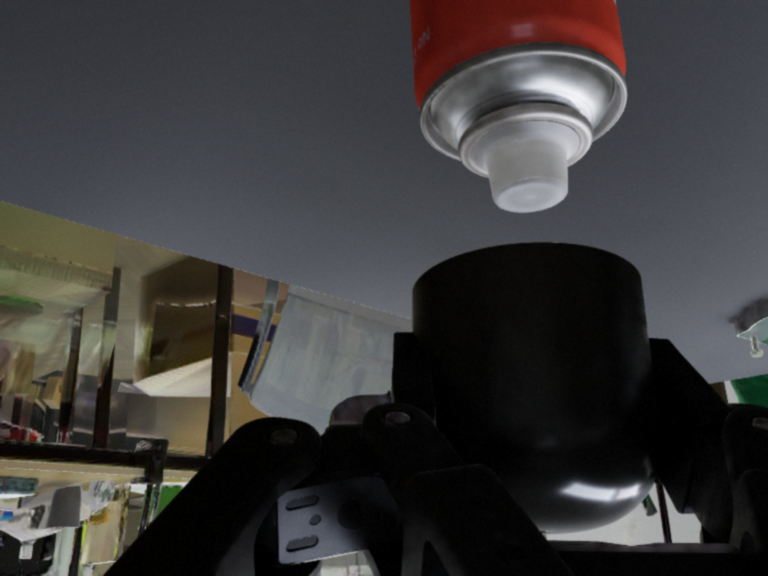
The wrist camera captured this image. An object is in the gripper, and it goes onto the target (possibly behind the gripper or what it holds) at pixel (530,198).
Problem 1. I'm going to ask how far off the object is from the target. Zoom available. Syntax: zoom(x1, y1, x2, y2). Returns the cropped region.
zoom(280, 126, 730, 576)
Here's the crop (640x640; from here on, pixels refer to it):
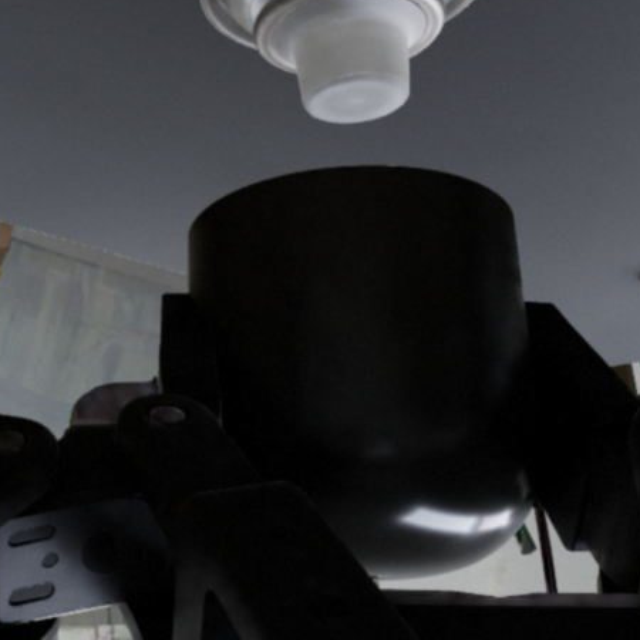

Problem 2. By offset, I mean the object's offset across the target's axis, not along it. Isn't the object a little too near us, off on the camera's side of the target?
No

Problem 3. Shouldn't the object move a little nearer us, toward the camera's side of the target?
Yes

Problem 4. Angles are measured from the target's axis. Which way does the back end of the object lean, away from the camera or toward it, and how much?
Toward the camera, 4 degrees.

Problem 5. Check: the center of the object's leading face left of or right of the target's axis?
left
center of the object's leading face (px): (346, 237)
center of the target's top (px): (356, 102)
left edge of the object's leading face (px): (190, 248)
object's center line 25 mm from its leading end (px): (356, 386)
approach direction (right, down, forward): [-0.03, -0.94, 0.34]
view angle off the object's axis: 67 degrees
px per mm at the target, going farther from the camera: 2.6
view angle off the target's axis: 64 degrees
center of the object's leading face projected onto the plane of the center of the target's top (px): (334, 115)
